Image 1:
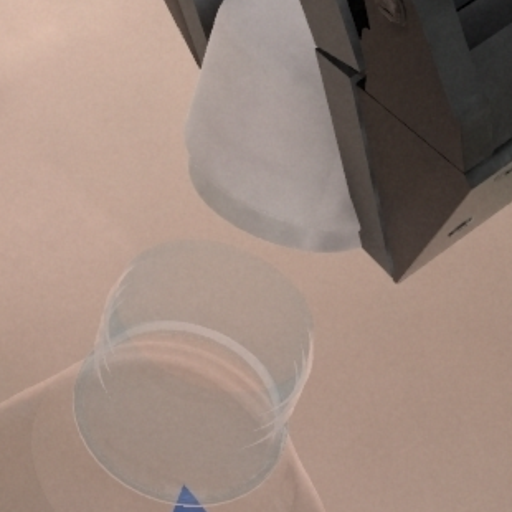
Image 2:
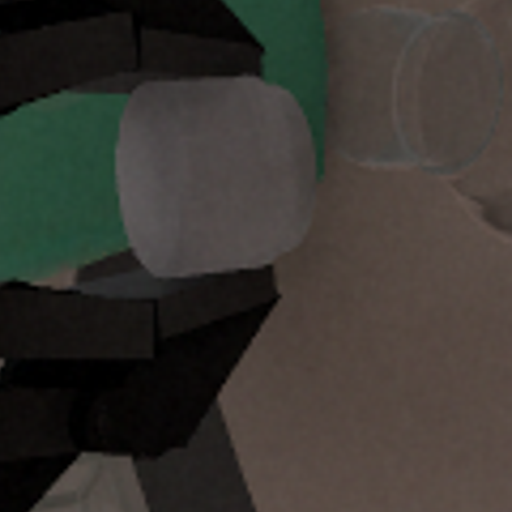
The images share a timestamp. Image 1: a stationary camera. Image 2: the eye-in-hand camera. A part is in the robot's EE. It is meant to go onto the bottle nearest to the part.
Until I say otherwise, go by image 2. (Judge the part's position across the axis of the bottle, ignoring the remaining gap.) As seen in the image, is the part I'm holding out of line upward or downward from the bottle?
downward

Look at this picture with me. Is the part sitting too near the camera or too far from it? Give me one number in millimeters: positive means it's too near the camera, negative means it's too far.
-17.1 mm

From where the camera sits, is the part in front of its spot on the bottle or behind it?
behind

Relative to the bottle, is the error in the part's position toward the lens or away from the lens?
Away from the lens

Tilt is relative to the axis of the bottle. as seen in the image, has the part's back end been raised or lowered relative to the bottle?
it's been lowered.

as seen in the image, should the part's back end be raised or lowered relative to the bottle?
it should be raised.

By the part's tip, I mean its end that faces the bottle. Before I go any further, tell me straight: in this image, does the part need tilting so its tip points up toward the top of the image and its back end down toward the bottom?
No

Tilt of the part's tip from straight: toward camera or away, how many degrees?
Toward, 2°

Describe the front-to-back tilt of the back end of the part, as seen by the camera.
Leaning away from the camera

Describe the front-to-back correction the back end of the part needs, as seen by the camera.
Leaning toward the camera
